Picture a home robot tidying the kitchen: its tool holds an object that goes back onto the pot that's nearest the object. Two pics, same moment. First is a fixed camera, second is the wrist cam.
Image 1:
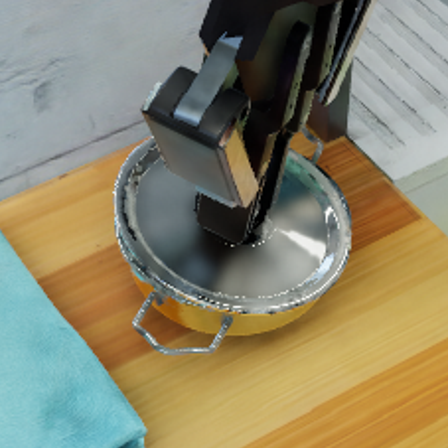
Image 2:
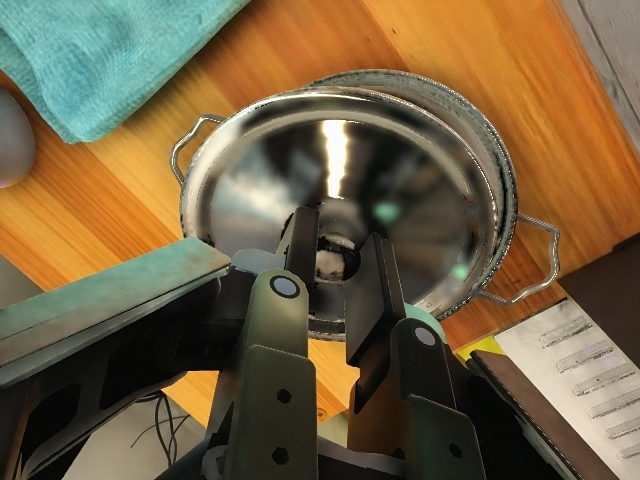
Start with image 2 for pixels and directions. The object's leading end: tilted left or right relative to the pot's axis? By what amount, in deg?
Right, 1°
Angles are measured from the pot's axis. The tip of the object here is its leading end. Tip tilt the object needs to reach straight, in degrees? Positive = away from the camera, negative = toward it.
+13°
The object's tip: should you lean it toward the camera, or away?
away
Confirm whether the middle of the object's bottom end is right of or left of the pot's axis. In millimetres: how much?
Left, 11 mm
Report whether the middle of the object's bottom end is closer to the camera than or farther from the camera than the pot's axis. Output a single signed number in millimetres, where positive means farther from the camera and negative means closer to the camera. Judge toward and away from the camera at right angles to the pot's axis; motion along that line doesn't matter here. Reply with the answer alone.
0
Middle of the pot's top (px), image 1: (233, 218)
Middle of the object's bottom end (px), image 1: (232, 219)
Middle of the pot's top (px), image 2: (368, 223)
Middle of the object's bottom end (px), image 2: (334, 237)
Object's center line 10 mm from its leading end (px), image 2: (332, 257)
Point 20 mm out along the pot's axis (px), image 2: (369, 249)
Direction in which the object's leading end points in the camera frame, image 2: [0.10, -0.63, 0.77]
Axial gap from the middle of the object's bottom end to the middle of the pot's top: 11 mm
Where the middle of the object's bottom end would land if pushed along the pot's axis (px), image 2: (336, 223)
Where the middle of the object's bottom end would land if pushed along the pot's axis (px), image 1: (231, 238)
